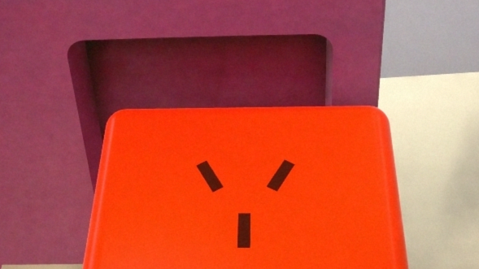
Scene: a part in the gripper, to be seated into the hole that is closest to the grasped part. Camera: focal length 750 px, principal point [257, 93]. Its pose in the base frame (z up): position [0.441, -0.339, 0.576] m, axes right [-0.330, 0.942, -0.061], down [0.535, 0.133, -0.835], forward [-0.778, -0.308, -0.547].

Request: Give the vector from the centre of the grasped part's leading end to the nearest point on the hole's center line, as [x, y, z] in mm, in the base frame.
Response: [3.6, -10.3, 3.9]
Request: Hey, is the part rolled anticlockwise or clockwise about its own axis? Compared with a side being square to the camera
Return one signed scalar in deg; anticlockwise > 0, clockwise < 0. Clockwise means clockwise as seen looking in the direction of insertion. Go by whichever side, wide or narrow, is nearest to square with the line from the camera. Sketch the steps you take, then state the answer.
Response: Across its leading end, its midline runs from [133, 176] to [371, 173]
Square to the camera, that would run from [132, 173] to [370, 176]
So it's rolled about 2° anticlockwise
So: 2
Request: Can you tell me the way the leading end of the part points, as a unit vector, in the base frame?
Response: [-0.91, -0.29, 0.30]
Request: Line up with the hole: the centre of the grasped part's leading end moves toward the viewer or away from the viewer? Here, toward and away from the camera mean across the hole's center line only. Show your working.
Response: Leading end at [251, 175], hole at [207, 143]
Gap along the axis ≈ 8.6 mm
Pushed straight in, it lands at [251, 153]
Its miss has a component of 8.2 px away from the viewer
Scale that way ≈ 3.15 px/mm
Offset = 8.2 / 3.15 = 2.6 mm
So: toward
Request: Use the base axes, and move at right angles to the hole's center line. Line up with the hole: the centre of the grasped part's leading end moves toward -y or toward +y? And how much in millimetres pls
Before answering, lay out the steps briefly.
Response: Move to the right ≈ -11.3 mm, along [-0.33, 0.94, -0.12]
Move away from the viewer ≈ -2.6 mm, along [0.04, -0.11, -0.99]
y: -11.3 × 0.94 + -2.6 × -0.11 = -10.3 mm
So: -y, 10.3 mm
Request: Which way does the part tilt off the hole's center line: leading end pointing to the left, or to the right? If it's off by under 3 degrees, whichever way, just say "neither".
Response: neither
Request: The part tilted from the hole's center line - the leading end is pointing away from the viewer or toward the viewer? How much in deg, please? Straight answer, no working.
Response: toward, 18 degrees
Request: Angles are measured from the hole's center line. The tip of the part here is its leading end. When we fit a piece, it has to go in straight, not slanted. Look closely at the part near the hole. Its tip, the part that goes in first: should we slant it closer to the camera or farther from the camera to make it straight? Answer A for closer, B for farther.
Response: B
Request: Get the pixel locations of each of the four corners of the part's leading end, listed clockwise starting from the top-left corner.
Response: [111, 104], [383, 100], [362, 231], [149, 233]
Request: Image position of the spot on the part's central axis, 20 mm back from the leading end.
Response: [250, 249]
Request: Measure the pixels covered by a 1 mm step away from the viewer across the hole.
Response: 3.2
